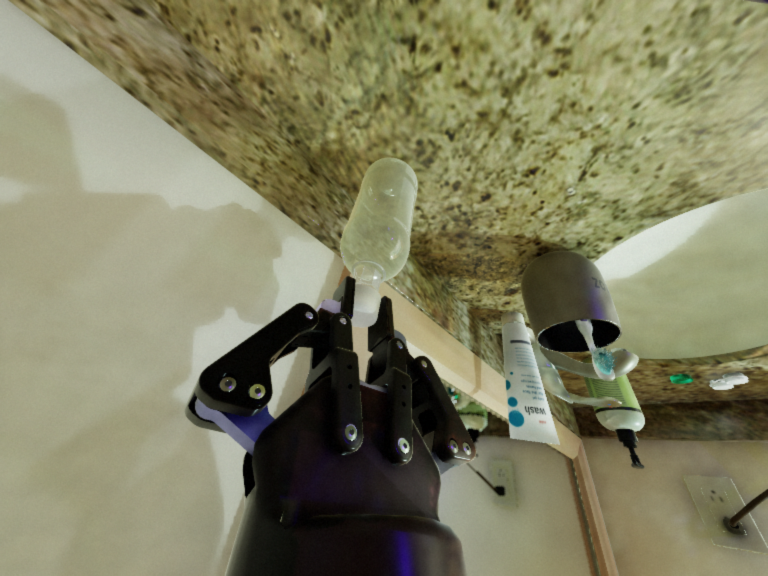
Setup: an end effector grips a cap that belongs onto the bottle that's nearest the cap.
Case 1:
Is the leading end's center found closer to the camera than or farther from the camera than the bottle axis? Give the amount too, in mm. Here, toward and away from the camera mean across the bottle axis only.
3.3 mm closer
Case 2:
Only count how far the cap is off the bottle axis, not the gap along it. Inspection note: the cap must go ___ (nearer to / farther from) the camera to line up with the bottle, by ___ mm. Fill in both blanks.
Farther from, 3.3 mm
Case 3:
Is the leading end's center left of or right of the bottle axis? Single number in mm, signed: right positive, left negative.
-0.5
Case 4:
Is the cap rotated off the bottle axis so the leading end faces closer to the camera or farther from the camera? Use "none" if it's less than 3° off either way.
none
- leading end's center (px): [362, 296]
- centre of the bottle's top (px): [364, 290]
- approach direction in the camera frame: [0.15, -0.78, 0.61]
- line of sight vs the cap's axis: 54°
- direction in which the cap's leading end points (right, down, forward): [0.13, -0.77, 0.62]
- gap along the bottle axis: 7.6 mm
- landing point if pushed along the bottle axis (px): [364, 288]
